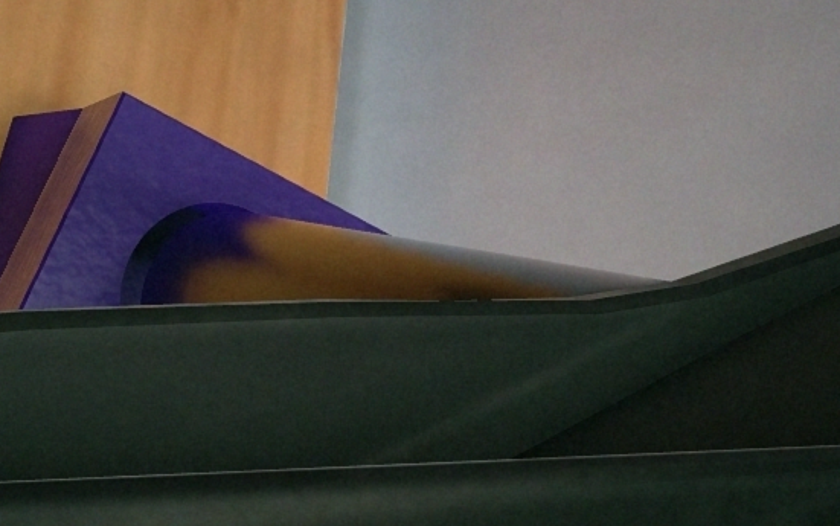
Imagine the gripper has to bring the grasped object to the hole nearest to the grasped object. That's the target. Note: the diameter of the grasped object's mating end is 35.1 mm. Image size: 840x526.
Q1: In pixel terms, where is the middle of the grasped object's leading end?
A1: (230, 304)

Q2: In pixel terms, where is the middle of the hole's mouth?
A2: (214, 299)

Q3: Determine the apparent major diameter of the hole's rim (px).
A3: 193 px

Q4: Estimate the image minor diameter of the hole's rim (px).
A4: 181 px

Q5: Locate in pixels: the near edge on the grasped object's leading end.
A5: (140, 288)

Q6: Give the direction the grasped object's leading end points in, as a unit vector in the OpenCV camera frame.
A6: [-0.33, -0.06, 0.94]

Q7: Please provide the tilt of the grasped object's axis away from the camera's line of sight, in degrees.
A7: 19°

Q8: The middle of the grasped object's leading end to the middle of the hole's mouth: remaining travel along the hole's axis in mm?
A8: 17.8 mm

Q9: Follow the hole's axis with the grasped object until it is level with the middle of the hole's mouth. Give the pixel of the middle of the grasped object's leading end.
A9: (200, 299)

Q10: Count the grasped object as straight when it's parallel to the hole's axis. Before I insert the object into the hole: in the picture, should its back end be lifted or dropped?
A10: Lifted

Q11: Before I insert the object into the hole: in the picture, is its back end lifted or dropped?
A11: Dropped

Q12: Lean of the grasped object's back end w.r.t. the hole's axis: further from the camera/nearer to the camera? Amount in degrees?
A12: Nearer, 1°

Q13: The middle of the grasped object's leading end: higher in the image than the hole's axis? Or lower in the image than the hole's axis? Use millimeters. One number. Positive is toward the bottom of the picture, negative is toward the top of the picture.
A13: 0.5

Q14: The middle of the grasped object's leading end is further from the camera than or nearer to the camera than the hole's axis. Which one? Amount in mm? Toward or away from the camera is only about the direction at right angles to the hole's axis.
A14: Nearer, 2.7 mm

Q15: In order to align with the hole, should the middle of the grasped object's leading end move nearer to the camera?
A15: No

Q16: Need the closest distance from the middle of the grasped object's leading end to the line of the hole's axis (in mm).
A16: 2.8 mm
